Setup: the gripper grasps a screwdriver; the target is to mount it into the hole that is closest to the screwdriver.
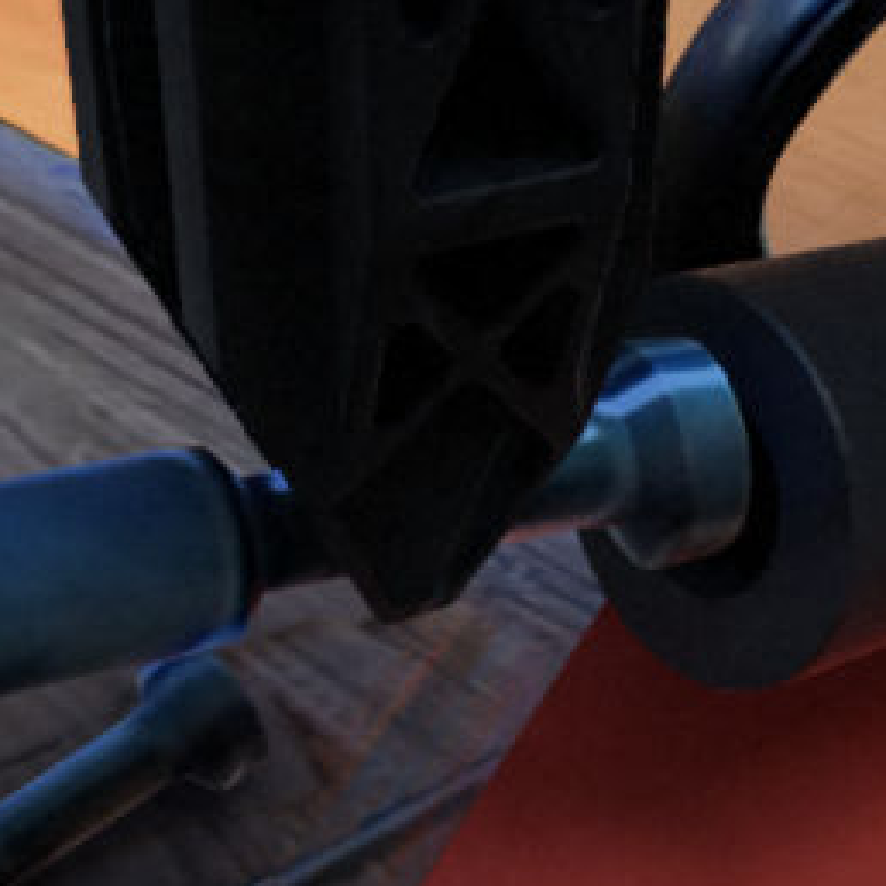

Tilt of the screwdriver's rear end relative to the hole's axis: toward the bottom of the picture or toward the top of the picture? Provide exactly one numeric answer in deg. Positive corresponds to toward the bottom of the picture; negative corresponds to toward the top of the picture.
-3

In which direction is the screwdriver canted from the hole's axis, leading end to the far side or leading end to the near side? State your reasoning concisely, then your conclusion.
If it were straight, the screwdriver would be seen about 49° from end-on
It's seen about 63° from end-on
Its rear end leans 63 - 49 = 14° to the far side, so its leading end points to the near side
Final answer: near side

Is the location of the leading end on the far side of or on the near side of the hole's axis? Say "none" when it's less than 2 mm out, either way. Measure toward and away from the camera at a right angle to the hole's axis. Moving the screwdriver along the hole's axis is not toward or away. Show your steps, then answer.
Leading end at [694, 443], hole at [696, 487]
Gap along the axis ≈ 2.5 mm
Pushed straight in, it lands at [717, 437]
Its miss has a component of 33.2 px to the near side
Scale that way ≈ 8.27 px/mm
Offset = 33.2 / 8.27 = 4.0 mm
Final answer: near side

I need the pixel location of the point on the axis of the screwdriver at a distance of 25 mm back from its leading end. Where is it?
[396, 504]

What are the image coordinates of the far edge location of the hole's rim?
[625, 505]

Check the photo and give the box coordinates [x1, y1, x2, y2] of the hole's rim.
[619, 373, 779, 599]

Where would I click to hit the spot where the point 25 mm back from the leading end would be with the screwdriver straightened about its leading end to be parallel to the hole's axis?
[436, 508]
